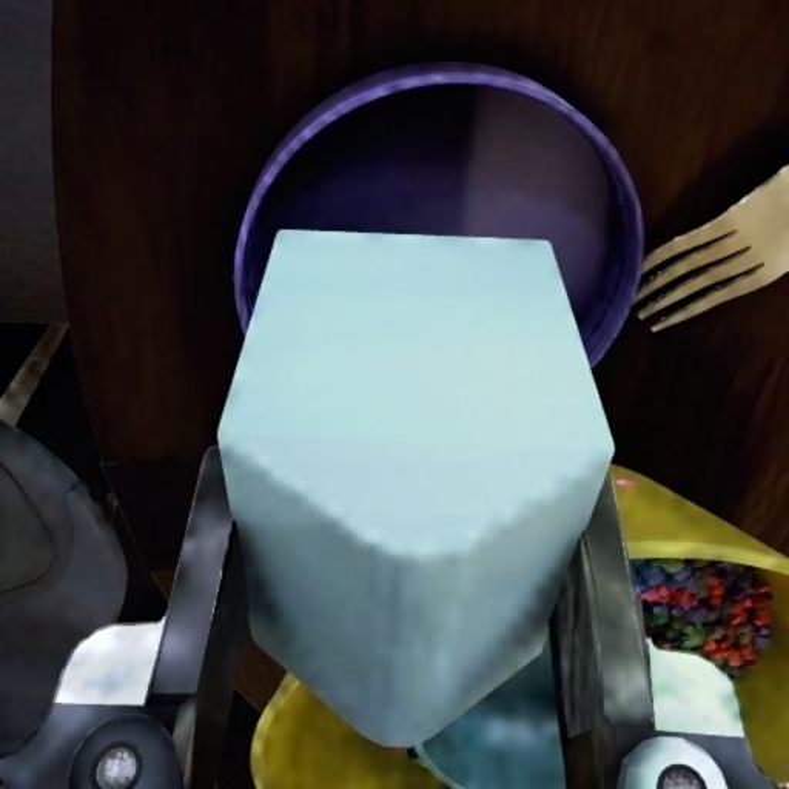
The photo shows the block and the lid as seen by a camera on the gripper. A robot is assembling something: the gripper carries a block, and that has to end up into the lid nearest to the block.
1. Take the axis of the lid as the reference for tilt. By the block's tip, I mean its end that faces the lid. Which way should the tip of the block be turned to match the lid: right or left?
Left

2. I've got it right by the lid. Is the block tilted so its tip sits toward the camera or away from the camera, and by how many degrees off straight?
Tip toward the camera, 2°

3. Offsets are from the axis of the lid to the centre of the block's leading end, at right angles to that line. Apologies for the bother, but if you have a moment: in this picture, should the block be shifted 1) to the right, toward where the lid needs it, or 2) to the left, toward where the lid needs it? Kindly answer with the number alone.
1

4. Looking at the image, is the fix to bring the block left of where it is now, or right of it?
The fix is to bring it right.

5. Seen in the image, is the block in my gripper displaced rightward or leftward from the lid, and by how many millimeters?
Leftward, 10.0 mm
